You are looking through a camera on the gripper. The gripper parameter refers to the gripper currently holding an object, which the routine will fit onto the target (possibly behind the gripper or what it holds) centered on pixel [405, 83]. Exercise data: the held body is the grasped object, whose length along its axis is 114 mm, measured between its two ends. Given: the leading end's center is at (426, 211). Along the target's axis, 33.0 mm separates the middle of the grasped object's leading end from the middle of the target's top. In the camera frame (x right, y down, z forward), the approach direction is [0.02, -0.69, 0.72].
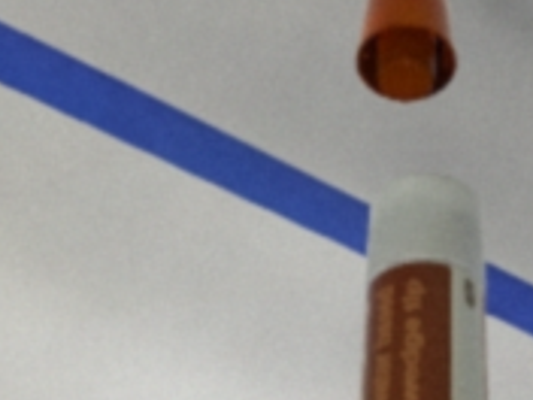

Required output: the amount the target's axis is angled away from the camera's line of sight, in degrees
41

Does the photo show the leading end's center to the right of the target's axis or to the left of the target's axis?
right

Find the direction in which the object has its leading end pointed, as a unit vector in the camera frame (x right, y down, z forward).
[0.04, -0.69, 0.72]

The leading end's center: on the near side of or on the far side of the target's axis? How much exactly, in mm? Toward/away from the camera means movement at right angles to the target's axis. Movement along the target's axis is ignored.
2.2 mm to the near side

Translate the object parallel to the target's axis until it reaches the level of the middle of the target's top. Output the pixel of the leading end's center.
(426, 73)

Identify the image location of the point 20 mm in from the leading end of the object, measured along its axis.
(424, 315)

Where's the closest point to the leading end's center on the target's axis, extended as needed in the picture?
(403, 221)
